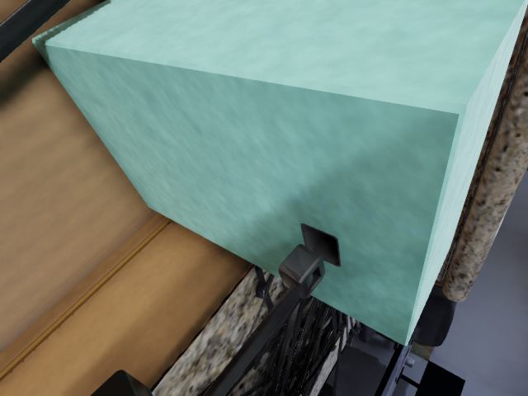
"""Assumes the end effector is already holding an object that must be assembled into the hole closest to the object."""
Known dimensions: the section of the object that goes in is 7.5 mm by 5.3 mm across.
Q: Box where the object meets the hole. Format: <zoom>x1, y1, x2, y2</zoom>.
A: <zoom>210, 176, 430, 396</zoom>
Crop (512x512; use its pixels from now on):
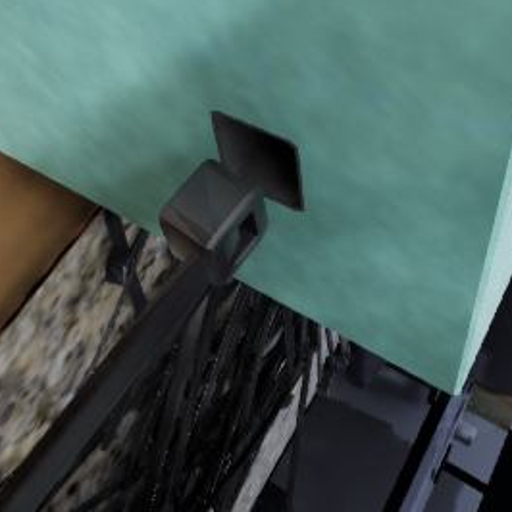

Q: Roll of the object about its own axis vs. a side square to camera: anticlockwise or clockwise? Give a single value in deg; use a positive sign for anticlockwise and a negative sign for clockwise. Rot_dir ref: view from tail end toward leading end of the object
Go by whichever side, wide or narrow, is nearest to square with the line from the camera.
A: 23

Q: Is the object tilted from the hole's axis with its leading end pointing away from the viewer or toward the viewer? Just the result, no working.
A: toward

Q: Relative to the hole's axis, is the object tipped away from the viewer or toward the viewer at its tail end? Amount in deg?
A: 3° away

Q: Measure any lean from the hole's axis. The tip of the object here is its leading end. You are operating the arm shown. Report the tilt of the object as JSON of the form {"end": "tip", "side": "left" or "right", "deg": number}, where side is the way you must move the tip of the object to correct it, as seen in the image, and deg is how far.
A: {"end": "tip", "side": "left", "deg": 3}

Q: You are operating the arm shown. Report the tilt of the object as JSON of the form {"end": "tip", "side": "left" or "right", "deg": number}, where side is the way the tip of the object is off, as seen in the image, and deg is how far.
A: {"end": "tip", "side": "right", "deg": 3}

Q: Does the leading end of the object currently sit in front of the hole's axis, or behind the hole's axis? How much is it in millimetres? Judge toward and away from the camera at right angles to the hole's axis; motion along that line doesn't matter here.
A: 0 mm

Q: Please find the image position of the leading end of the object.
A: [243, 188]

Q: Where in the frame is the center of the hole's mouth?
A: [258, 162]

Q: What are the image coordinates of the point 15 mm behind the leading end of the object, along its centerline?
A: [125, 342]

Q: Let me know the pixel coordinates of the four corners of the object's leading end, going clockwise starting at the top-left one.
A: [211, 148], [266, 178], [274, 226], [223, 196]

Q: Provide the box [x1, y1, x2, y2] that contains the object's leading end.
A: [211, 148, 274, 226]

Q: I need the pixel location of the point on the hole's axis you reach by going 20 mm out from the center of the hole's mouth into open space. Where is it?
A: [113, 375]

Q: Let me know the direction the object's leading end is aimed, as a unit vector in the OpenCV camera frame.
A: [0.63, -0.67, 0.40]

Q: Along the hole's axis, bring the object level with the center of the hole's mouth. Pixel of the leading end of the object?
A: [260, 164]

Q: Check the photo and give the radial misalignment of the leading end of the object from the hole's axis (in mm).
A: 0
